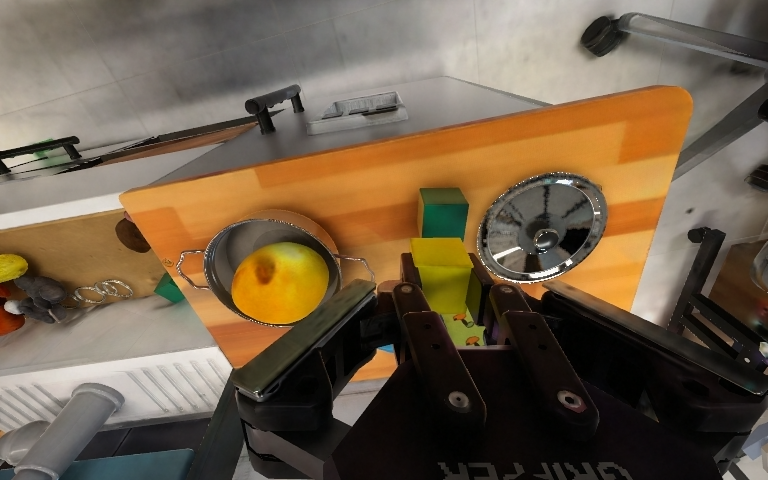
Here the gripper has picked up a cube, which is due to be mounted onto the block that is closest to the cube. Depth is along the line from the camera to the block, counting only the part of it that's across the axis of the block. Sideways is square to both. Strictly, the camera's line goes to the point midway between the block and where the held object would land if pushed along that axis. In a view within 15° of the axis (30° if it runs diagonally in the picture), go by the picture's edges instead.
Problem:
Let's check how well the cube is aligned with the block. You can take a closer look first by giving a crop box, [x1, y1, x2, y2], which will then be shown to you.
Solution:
[350, 170, 490, 310]
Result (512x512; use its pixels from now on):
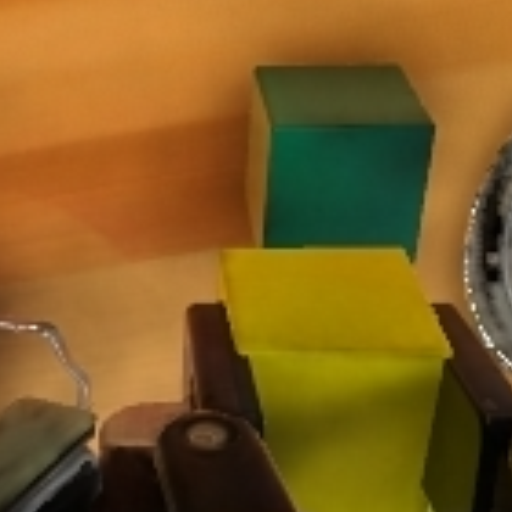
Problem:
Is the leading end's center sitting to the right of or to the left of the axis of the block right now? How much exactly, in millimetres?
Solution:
left, 13.4 mm
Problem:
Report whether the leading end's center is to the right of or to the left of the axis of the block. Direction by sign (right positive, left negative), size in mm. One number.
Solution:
-13.4
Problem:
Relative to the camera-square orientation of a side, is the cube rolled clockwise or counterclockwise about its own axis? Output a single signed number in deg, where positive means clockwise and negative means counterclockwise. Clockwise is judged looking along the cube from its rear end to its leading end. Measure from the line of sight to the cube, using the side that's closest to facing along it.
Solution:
17
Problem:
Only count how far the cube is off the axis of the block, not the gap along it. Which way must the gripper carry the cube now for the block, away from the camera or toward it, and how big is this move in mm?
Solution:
Toward the camera, 2.3 mm.
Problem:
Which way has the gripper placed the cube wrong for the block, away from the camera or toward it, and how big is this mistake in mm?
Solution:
Away from the camera, 2.3 mm.
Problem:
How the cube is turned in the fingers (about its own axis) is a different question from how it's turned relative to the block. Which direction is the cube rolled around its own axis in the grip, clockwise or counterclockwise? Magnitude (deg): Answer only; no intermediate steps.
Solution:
counterclockwise, 1°
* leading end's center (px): (304, 330)
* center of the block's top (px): (346, 200)
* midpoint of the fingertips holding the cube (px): (317, 352)
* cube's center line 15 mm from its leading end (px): (319, 386)
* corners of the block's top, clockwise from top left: (270, 124), (439, 123), (415, 270), (259, 271)
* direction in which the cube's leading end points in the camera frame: [-0.01, -0.49, 0.87]
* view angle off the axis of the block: 30°
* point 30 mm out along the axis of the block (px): (380, 289)
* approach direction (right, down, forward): [-0.01, -0.51, 0.86]
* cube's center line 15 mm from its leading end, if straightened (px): (319, 388)
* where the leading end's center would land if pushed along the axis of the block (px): (278, 233)
